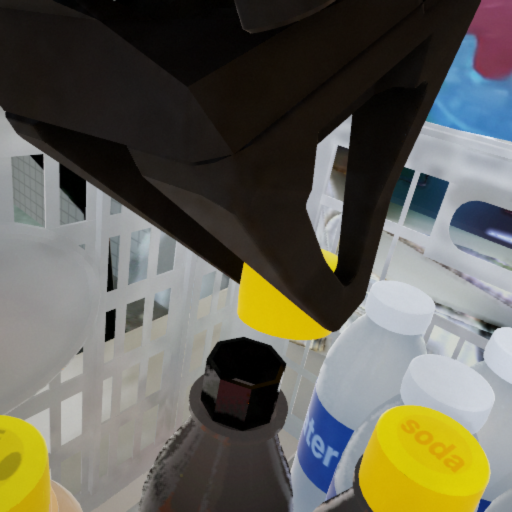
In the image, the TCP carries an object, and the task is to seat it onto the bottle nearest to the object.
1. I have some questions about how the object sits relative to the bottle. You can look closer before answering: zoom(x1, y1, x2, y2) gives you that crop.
zoom(170, 220, 410, 460)
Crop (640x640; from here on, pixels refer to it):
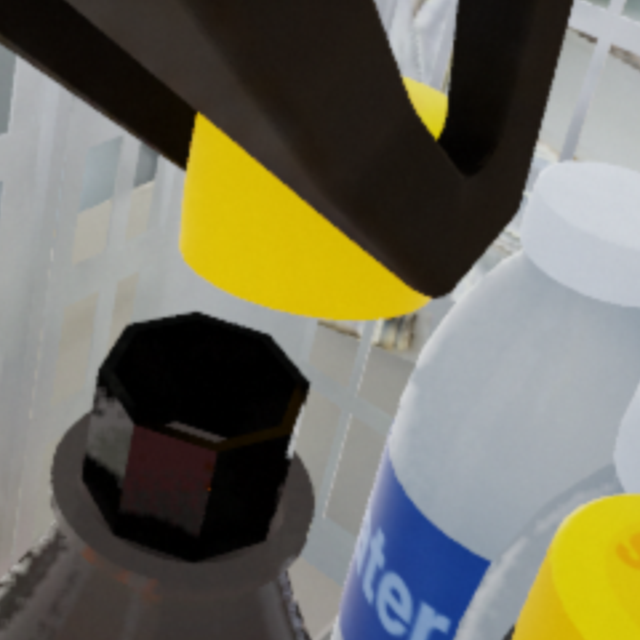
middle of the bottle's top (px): [205, 376]
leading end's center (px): [307, 259]
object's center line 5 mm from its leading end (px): [315, 216]
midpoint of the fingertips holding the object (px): [355, 198]
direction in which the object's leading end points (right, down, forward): [-0.15, 0.95, 0.28]
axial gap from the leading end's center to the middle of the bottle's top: 14 mm
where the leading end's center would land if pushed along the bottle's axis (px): [282, 365]
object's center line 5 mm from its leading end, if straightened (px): [317, 220]
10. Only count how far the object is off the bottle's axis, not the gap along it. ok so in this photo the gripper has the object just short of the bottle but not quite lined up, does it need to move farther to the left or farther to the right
farther to the left
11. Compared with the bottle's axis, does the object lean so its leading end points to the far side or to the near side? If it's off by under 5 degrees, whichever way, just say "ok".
near side
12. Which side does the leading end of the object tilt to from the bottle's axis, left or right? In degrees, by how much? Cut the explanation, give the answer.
right, 3 degrees
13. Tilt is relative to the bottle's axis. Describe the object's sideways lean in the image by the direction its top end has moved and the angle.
Left, 3°
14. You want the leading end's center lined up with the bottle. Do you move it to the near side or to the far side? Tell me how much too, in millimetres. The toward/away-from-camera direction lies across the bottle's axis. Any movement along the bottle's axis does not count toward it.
near side, 5 mm
